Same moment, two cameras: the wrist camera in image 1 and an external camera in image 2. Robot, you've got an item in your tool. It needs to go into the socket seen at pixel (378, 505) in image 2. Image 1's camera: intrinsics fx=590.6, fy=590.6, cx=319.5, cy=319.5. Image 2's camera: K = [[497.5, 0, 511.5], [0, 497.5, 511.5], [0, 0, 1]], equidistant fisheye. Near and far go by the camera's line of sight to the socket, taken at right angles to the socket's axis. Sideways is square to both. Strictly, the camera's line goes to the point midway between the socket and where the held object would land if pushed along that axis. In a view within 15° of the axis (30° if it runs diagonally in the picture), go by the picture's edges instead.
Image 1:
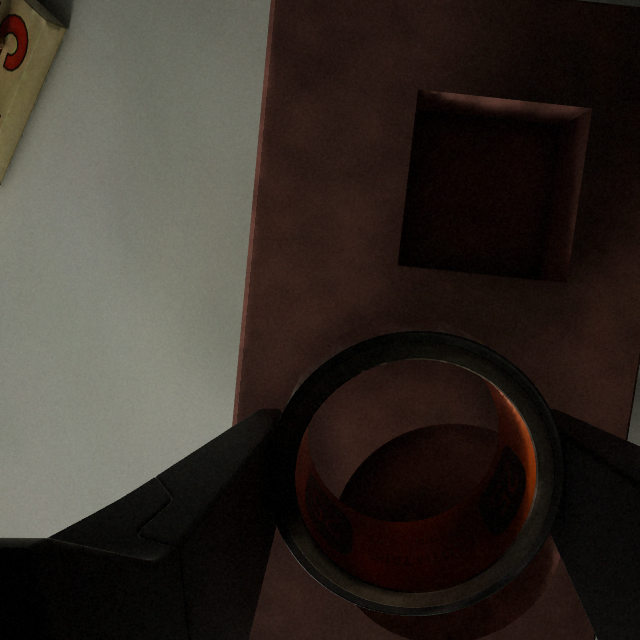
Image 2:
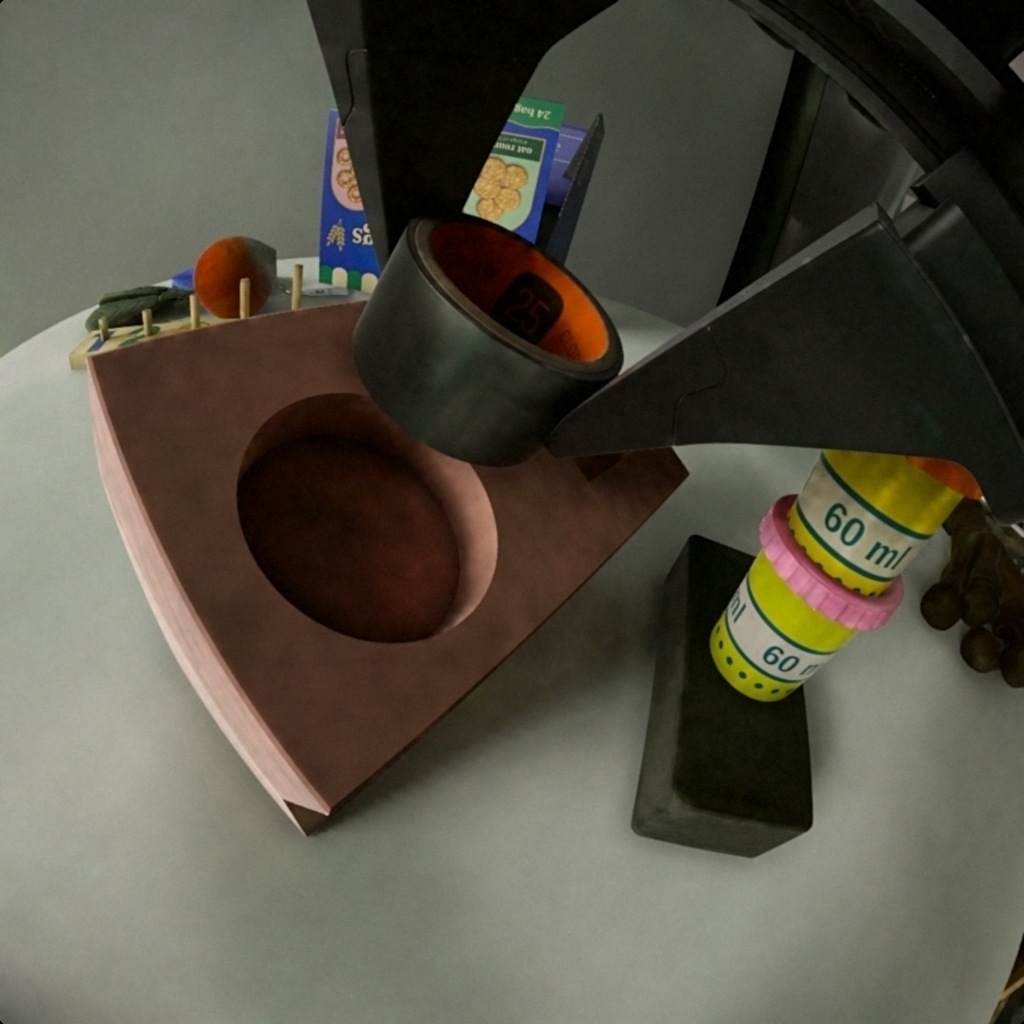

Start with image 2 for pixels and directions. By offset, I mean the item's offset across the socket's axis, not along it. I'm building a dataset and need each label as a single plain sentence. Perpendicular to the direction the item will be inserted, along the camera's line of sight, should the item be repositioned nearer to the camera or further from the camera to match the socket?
It should be repositioned nearer to the camera.
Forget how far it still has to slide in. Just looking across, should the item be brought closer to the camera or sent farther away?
closer
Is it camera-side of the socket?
No.
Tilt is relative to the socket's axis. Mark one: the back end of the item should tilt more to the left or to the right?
right
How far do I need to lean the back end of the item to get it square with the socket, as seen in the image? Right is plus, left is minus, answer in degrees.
3°
